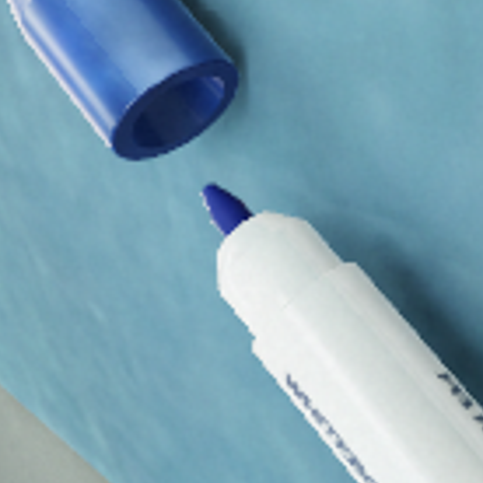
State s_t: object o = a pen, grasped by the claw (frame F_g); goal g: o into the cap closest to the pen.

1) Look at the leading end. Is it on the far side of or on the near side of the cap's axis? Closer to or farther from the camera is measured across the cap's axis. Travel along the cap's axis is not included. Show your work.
Leading end at (208, 188), cap at (179, 112)
Gap along the axis ≈ 12.1 mm
Pushed straight in, it lands at (154, 121)
Its miss has a component of 7.0 px to the near side
Scale that way ≈ 3.57 px/mm
Offset = 7.0 / 3.57 = 2.0 mm
Answer: Near side

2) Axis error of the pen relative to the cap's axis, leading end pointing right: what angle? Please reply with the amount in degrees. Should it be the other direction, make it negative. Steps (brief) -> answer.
Leading end at (208, 188)
30 mm back along its center line: (357, 368)
If it were straight, that would be at (353, 371)
The difference has a component of 4.7 px right
At about 8.87 px/mm, that's 4.7 / 8.87 = 0.5 mm
Its rear end leans asin(0.5 / 30) = 1° that way, so its leading end points left
Answer: -1

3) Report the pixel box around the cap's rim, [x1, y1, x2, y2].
[131, 76, 223, 148]

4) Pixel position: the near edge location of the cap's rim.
(164, 92)
